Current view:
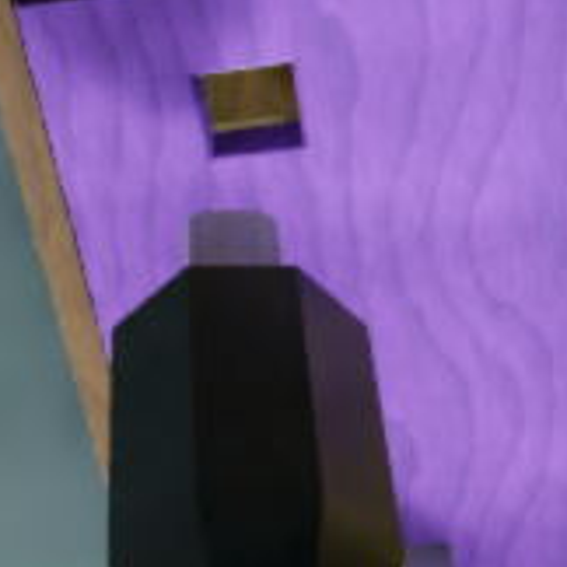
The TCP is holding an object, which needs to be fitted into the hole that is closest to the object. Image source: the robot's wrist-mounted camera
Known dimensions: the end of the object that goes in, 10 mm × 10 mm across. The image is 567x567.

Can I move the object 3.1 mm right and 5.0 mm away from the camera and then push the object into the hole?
Not yet. That move goes the wrong way. Tilt the object's tail end 2° away from the camera, pivoting on its leading end. Twist it 10° counterclockwise, as seen from its tail end. Move the object 3.1 mm right and 5.0 mm toward the camera. Then push it straight in.

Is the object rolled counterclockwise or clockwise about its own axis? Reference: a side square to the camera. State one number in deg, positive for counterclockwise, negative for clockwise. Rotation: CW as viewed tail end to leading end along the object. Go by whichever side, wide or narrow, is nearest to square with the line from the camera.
-4
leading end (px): (229, 235)
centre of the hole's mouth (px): (251, 113)
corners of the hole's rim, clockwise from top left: (194, 77), (294, 63), (306, 148), (210, 161)
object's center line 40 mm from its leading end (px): (246, 470)
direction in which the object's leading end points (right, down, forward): [-0.05, -0.68, 0.74]
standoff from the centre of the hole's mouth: 17.2 mm
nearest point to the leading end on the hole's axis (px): (255, 198)
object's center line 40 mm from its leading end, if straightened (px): (236, 483)
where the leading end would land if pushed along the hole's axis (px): (226, 149)
